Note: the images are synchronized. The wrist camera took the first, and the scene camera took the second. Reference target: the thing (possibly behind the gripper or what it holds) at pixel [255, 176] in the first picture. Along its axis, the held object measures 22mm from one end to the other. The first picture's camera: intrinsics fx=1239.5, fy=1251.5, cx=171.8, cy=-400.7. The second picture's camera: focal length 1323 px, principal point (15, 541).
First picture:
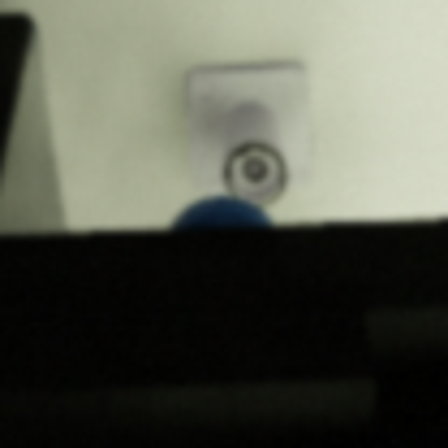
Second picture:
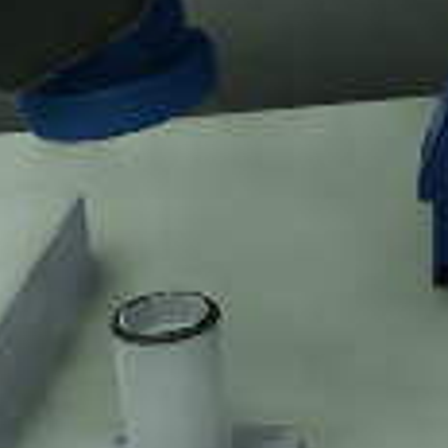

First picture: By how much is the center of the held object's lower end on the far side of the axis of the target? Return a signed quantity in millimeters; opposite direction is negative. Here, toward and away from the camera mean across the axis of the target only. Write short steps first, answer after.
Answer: The first picture: leading end at (222, 252), target at (255, 176)
The second picture: leading end at (121, 106), target at (163, 313)
Let g be the gap along the axis, d the offset away from the first picture's camera, and s the offset to the right in the first picture
s ≈ -4.9 mm
In the first picture it looks 7.9 mm out along the axis: 0.4 g + 0.91 d + 0.03 s = 7.9
In the second picture it looks 15.3 mm out along the axis: 0.91 g + 0.1 d - 0.4 s = 15.3
Solving: g = 14.4 mm, d = 2.5 mm
So: +2.5
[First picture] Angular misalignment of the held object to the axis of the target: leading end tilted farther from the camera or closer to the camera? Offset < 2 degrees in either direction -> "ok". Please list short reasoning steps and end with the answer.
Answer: Leading end at (222, 252)
10 mm back along its center line: (227, 303)
If it were straight, that would be at (224, 297)
The difference has a component of 6.4 px farther from the camera
At about 8.95 px/mm, that's 6.4 / 8.95 = 0.7 mm
Its rear end leans asin(0.7 / 10) = 4° that way, so its leading end points closer to the camera
So: Closer
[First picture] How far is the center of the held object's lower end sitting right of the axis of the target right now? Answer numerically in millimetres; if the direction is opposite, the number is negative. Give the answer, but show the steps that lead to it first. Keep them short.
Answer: Leading end at (222, 252), target at (255, 176)
Gap along the axis ≈ 14.4 mm
Pushed straight on, it lands at (220, 197)
Its miss has a component of 36.9 px left
Scale that way ≈ 7.49 px/mm
Offset = 36.9 / 7.49 = 4.9 mm
So: -4.9
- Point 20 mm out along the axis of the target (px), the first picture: (264, 253)
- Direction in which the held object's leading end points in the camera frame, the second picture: [0.25, 0.81, 0.54]
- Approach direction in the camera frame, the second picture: [0.18, 0.82, 0.54]
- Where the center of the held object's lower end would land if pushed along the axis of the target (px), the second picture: (145, 287)
